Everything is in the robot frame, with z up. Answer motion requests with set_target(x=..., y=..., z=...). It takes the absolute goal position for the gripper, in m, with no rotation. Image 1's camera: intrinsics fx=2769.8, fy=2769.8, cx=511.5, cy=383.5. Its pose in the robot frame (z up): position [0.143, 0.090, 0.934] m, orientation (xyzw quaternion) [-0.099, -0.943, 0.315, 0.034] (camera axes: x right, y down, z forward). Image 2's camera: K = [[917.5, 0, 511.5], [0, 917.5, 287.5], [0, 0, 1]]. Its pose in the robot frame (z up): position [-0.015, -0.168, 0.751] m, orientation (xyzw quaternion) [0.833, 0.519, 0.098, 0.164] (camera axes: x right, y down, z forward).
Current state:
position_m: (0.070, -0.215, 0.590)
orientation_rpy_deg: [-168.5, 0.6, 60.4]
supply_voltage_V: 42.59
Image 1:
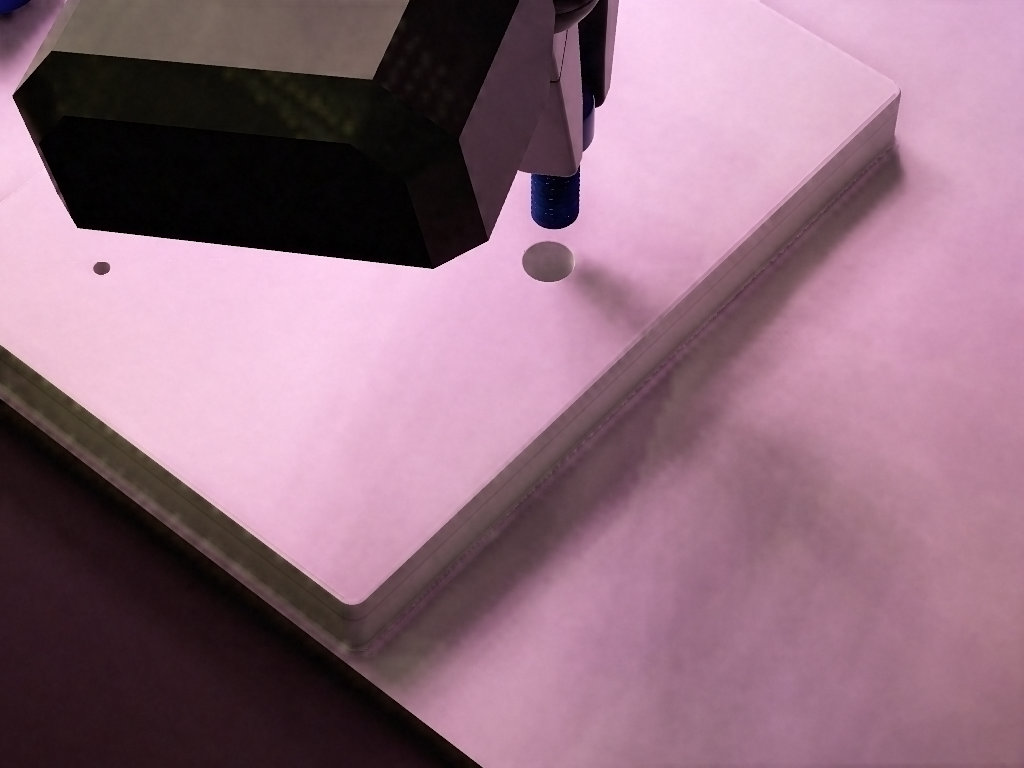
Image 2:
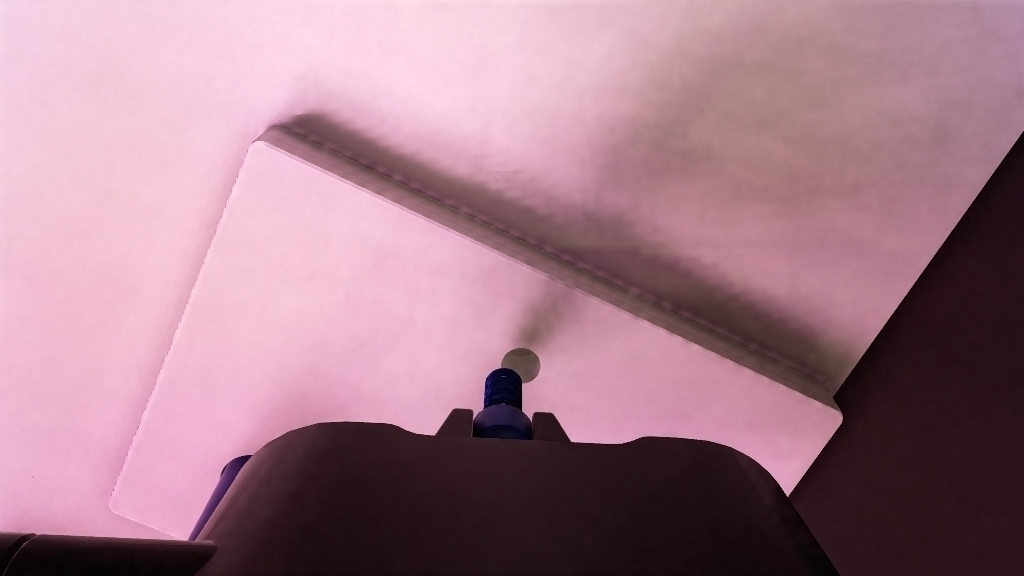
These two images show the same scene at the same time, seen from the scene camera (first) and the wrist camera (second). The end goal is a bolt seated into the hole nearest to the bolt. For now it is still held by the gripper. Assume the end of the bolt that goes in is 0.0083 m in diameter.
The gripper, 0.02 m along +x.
set_target(x=0.090, y=-0.215, z=0.590)
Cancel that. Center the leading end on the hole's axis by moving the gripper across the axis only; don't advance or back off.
set_target(x=0.072, y=-0.212, z=0.590)
